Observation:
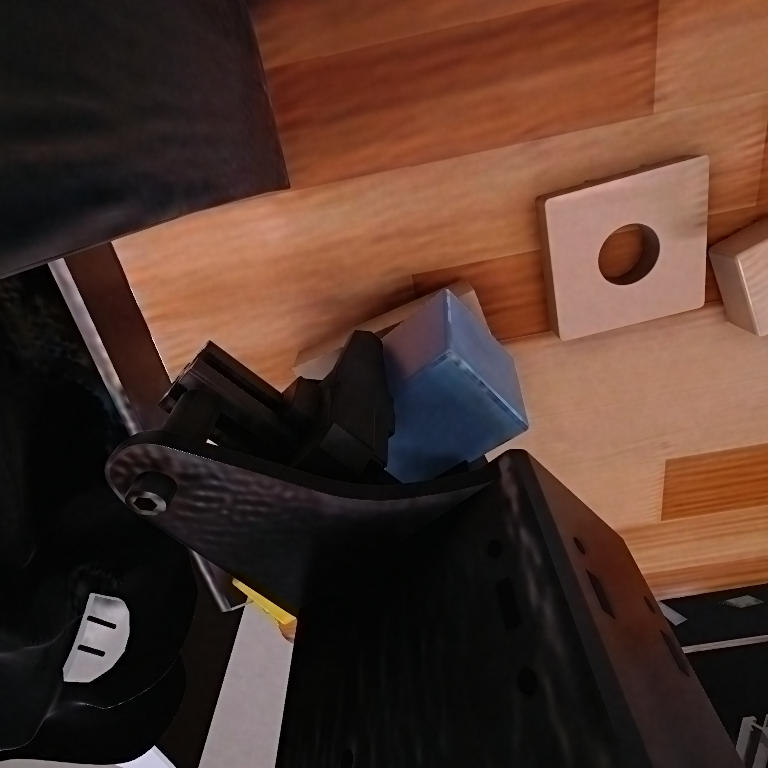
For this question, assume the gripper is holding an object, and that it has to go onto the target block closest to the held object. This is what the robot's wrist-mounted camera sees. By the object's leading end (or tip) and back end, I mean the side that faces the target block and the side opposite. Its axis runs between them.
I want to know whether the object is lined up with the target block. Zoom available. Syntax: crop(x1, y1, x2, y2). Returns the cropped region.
crop(230, 190, 580, 540)
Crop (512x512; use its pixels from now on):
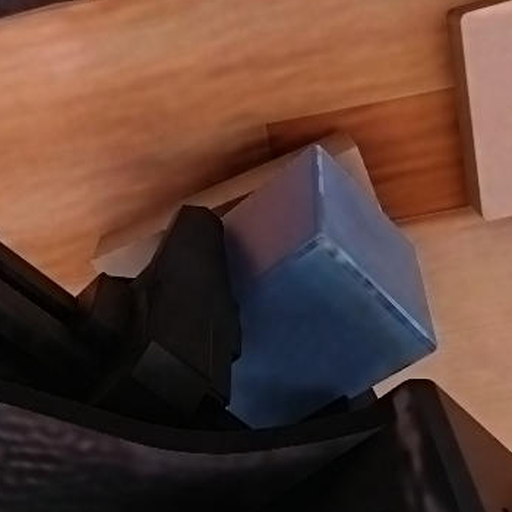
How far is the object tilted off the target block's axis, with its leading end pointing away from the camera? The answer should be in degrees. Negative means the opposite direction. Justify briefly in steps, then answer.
Leading end at [247, 283]
20 mm back along its center line: [239, 352]
If it were straight, that would be at [252, 334]
The difference has a component of 18.9 px away from the camera
At about 4.96 px/mm, that's 18.9 / 4.96 = 3.8 mm
Its back end leans asin(3.8 / 20) = 11° that way, so its leading end points towards the camera
Answer: -11
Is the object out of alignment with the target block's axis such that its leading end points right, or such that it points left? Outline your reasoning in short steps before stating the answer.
Leading end at [247, 283]
20 mm back along its center line: [239, 352]
If it were straight, that would be at [252, 334]
The difference has a component of 14.3 px left
At about 5.76 px/mm, that's 14.3 / 5.76 = 2.5 mm
Its back end leans asin(2.5 / 20) = 7° that way, so its leading end points right
Answer: right
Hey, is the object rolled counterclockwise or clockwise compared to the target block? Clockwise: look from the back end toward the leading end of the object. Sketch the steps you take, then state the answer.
Across its leading end, its midline runs from [194, 237] to [295, 325]
Matched to the target block, that would run from [216, 225] to [274, 335]
So it's rolled about 21° counterclockwise
Answer: counterclockwise
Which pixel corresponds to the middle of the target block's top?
[247, 263]
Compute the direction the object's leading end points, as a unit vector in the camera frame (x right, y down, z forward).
[0.09, -0.61, 0.79]
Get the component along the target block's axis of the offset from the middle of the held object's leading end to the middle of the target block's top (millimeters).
10.4 mm
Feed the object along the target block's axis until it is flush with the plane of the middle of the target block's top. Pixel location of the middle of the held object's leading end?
[244, 262]
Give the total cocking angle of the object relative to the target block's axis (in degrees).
13°
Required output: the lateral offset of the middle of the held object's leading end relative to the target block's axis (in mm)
0.7 mm
